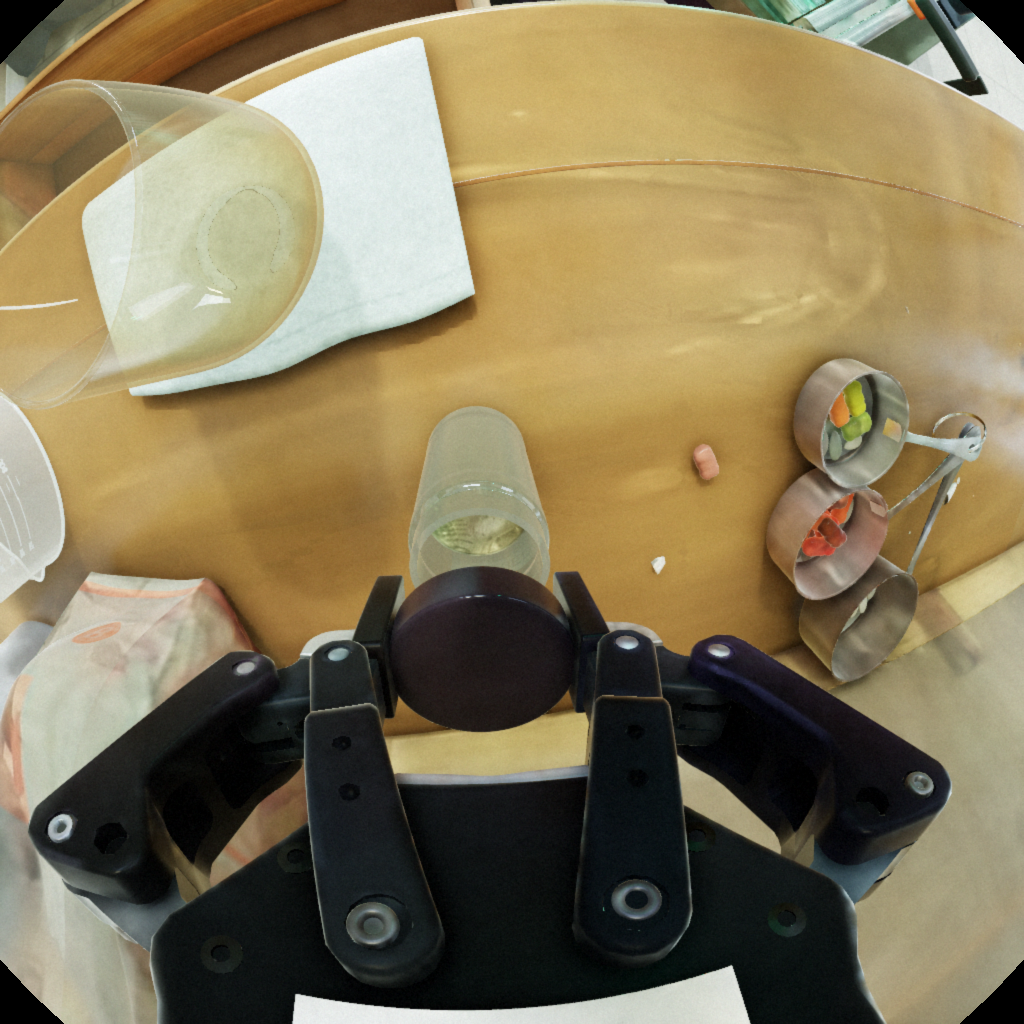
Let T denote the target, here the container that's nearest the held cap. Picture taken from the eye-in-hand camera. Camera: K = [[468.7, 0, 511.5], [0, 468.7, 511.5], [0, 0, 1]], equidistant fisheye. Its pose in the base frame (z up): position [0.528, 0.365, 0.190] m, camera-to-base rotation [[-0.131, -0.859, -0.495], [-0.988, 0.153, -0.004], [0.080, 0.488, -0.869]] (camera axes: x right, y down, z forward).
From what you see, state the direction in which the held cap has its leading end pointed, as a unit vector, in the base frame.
[-0.09, 0.01, -1.00]

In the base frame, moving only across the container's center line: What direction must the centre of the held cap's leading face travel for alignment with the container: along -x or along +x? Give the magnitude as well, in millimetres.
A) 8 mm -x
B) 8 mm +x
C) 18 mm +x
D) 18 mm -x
B

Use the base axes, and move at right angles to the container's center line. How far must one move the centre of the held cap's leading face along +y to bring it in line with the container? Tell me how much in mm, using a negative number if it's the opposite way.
-2

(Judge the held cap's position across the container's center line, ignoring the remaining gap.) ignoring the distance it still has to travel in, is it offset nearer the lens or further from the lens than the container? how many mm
further from the lens, 8 mm

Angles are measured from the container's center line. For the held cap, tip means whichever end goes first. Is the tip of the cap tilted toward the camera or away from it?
away

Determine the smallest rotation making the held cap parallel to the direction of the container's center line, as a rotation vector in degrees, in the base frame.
[-1, -5, 0]

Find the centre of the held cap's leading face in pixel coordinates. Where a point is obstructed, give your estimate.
(481, 641)

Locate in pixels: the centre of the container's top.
(479, 569)

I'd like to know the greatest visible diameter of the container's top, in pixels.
141 px

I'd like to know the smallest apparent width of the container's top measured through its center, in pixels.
112 px

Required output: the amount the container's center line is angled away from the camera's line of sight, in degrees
36°

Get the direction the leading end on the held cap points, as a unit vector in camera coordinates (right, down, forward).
[-0.08, -0.41, 0.91]

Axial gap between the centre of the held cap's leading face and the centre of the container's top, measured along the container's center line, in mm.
19 mm

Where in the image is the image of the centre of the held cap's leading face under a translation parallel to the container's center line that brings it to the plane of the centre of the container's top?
(479, 592)

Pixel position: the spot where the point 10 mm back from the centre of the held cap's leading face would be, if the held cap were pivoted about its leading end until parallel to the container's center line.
(482, 670)
